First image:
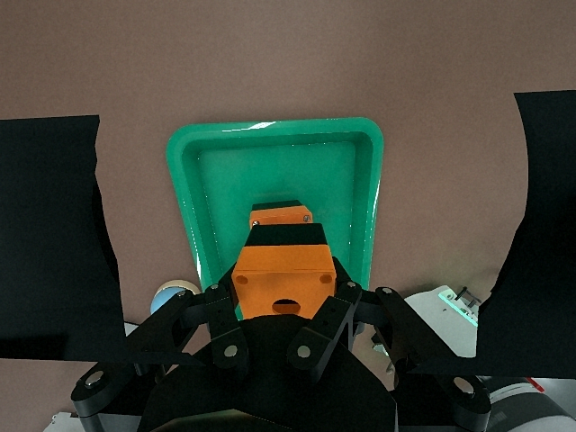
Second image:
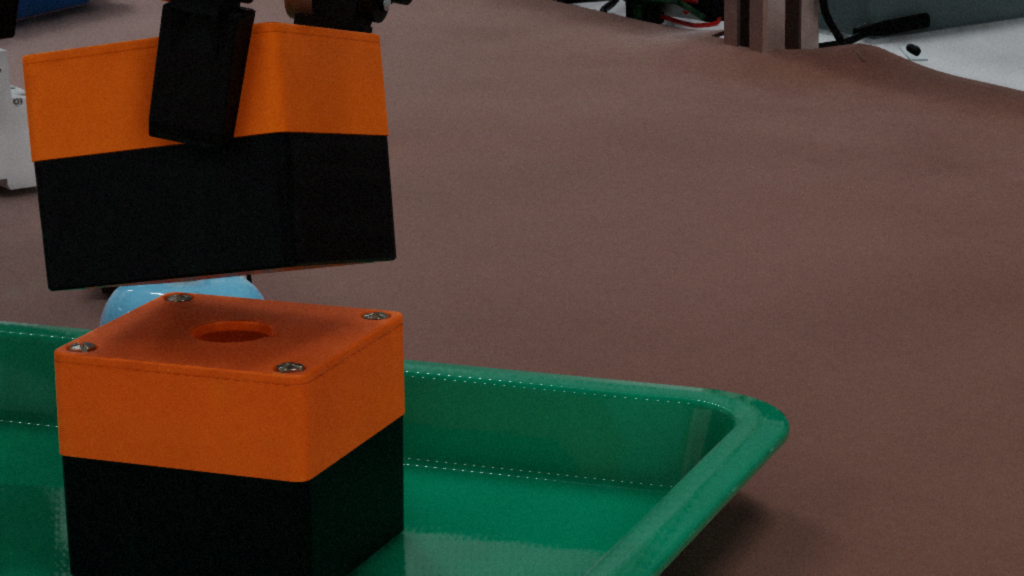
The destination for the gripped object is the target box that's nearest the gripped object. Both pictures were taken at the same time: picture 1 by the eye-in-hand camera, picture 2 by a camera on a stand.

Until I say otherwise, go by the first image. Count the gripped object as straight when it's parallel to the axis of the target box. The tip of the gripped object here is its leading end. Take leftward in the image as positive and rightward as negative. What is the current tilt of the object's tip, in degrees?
-13.5°
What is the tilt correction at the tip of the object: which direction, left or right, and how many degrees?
Left, 13.5°
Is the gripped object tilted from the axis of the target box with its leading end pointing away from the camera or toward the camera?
Toward
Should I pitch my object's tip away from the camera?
Yes.
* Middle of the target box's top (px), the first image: (283, 246)
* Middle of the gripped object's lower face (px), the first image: (288, 253)
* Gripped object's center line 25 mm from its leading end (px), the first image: (288, 270)
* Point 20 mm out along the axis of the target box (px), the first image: (286, 255)
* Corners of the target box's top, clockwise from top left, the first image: (248, 219), (312, 211), (313, 269), (257, 278)
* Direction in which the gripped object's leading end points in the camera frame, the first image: [0.04, -0.49, 0.87]
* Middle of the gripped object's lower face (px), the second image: (226, 275)
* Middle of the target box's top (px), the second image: (231, 331)
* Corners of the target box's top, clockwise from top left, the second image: (47, 351), (168, 289), (408, 311), (303, 377)
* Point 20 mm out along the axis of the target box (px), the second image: (229, 262)
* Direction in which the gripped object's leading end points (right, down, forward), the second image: [0.09, 1.00, 0.00]
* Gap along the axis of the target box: 17.0 mm
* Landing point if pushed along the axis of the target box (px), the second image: (228, 333)
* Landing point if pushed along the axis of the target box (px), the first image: (286, 245)
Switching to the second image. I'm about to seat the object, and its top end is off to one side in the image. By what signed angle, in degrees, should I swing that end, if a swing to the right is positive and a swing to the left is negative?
3.1°
